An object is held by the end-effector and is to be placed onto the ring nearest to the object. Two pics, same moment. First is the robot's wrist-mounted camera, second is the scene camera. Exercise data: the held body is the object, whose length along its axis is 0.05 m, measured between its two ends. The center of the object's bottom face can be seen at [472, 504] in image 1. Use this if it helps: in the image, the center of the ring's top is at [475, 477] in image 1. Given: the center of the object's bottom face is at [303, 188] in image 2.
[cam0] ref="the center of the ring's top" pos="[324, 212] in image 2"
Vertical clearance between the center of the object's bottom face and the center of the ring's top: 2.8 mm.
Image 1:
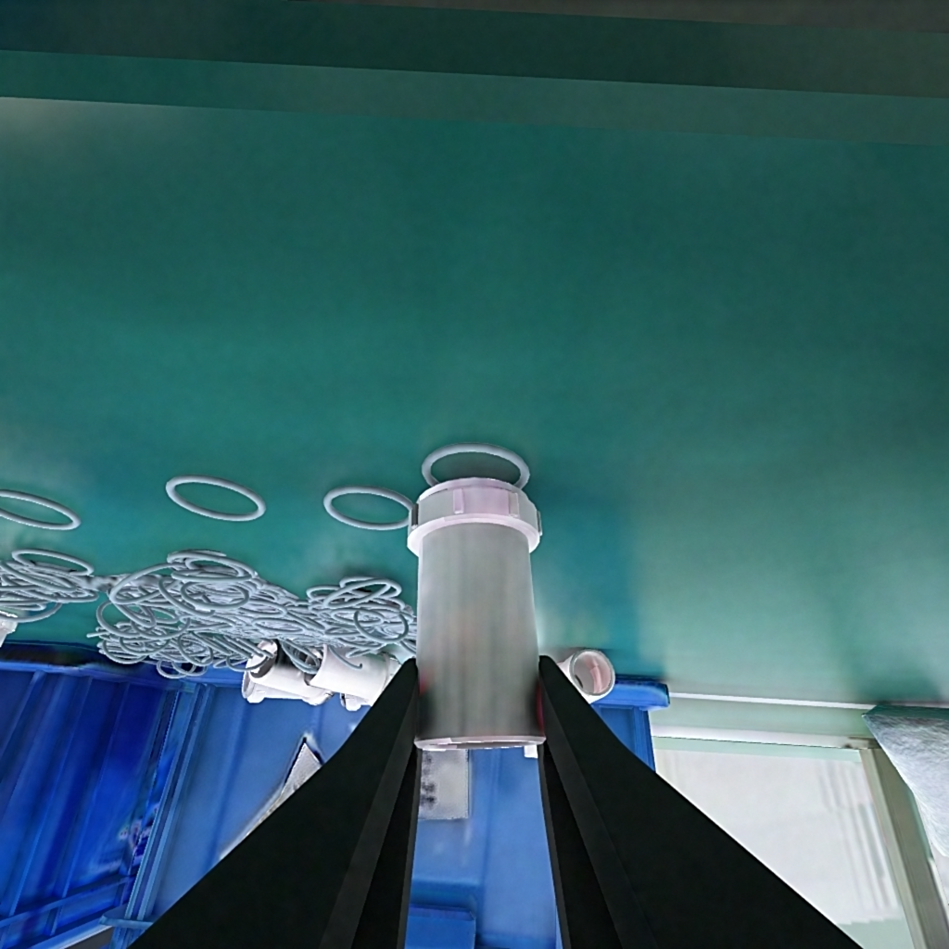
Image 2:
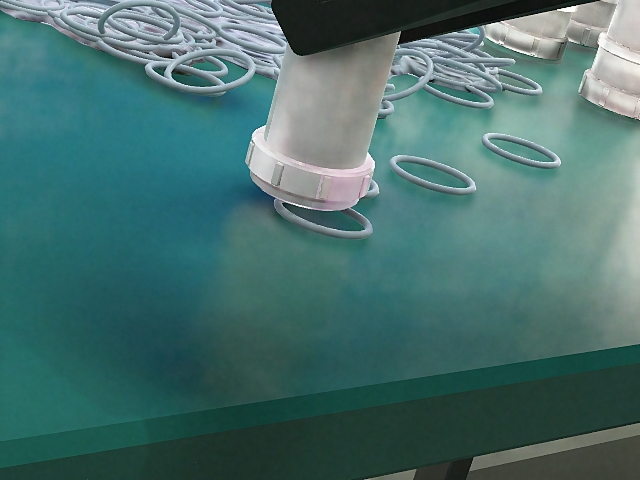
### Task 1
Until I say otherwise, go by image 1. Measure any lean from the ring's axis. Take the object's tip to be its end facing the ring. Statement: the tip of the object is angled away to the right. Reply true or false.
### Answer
false
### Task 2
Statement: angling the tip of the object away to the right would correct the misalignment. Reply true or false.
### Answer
true
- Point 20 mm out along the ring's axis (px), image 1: [469, 561]
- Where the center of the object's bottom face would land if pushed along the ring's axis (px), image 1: [473, 494]
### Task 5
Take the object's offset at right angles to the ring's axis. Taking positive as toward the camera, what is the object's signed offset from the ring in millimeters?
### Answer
-8.3 mm
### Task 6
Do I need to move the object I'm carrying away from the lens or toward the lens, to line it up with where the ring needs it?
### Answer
I need to move it toward the lens.
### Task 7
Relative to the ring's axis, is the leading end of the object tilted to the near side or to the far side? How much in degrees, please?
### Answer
Far side, 1°
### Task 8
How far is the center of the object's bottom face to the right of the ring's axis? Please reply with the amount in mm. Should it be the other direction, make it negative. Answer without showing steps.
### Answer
-0.2
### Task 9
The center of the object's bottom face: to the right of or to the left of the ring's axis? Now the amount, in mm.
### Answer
Left, 0.2 mm
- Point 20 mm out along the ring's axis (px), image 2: [349, 134]
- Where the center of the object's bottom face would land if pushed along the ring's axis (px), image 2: [300, 198]
